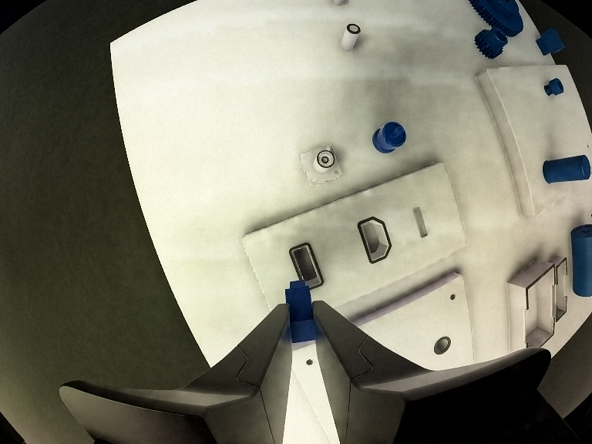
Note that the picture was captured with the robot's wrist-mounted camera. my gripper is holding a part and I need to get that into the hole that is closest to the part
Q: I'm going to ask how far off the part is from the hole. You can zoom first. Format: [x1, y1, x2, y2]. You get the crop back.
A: [220, 220, 370, 370]
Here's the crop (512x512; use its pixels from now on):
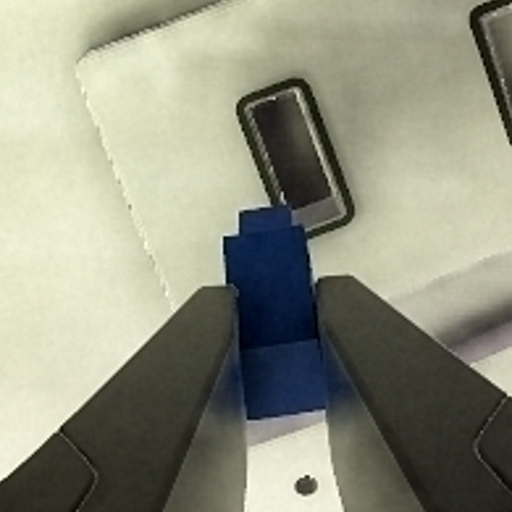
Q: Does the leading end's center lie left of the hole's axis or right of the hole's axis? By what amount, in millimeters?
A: 6.9 mm left
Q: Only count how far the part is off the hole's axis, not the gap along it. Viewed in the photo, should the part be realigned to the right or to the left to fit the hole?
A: Right
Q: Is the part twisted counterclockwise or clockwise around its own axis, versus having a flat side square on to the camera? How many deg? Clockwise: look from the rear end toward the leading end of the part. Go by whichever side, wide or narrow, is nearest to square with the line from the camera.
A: 7.2 deg counterclockwise
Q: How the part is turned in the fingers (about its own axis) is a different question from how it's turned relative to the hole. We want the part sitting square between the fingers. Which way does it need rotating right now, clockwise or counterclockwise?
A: It needs rotating clockwise, by 5.6°.
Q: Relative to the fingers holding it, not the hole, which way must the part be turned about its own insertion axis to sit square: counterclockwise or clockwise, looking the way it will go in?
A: Clockwise
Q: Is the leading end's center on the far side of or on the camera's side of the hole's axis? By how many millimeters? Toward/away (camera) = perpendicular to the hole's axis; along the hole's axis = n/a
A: 9.9 mm to the far side
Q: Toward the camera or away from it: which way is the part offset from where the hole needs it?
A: Away
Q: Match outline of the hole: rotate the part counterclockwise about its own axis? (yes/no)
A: yes
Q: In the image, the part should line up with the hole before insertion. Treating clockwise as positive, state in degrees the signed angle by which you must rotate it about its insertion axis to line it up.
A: -10.4°
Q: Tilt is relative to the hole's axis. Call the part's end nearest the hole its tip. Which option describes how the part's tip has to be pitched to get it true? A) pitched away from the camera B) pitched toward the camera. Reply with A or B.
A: A
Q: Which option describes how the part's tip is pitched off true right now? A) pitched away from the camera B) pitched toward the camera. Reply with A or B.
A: B
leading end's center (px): (276, 267)
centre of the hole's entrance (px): (296, 161)
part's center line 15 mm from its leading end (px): (279, 328)
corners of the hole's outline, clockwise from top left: (247, 108), (297, 88), (344, 213), (295, 232)
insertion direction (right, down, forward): [-0.05, -0.04, 1.00]
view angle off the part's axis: 28.4 deg
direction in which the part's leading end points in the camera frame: [-0.01, -0.21, 0.98]
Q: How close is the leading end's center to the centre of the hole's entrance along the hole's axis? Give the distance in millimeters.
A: Unclear when looking along the axis: about 11 to 25 mm. A look from the side would settle it.
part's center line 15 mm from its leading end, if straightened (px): (285, 308)
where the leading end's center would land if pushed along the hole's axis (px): (270, 239)
